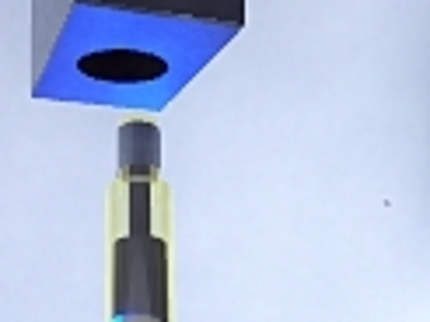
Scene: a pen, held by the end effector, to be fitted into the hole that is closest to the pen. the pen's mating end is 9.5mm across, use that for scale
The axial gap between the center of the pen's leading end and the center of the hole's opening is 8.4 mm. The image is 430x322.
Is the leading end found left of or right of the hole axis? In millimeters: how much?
2 mm right

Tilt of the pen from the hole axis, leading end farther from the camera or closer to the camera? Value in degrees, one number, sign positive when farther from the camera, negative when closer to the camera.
15

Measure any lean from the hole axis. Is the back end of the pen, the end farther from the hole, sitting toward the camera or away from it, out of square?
Toward the camera

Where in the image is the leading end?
(138, 124)

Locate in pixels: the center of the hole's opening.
(122, 67)

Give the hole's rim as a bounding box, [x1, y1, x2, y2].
[76, 49, 168, 83]

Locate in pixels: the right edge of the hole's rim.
(169, 68)

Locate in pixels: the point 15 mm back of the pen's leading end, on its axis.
(139, 215)

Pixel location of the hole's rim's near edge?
(122, 49)

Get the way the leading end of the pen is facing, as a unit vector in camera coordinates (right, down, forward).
[-0.05, -0.93, 0.36]

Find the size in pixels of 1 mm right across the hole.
6.8

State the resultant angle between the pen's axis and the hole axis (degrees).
15
